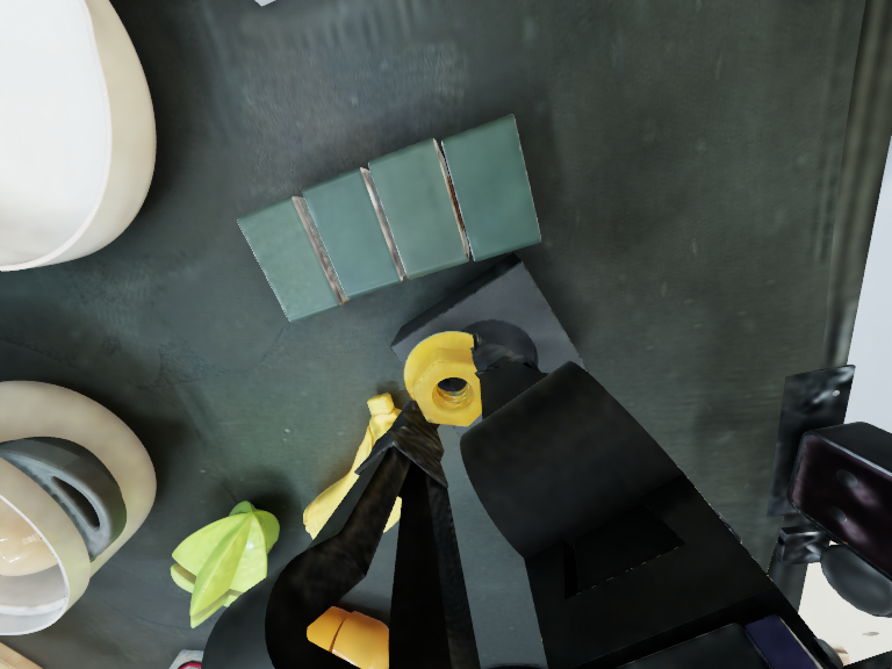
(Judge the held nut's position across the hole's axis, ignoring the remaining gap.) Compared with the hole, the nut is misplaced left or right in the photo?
Left
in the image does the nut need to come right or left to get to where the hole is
right
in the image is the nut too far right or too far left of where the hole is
too far left
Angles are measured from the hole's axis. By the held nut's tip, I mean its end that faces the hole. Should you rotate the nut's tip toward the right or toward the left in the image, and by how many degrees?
Toward the right, 4°
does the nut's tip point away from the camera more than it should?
no
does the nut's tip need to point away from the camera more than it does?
yes
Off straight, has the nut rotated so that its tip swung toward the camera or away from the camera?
Toward the camera
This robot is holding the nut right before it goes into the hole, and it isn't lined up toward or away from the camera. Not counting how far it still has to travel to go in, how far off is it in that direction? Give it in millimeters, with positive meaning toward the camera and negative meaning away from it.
+2 mm
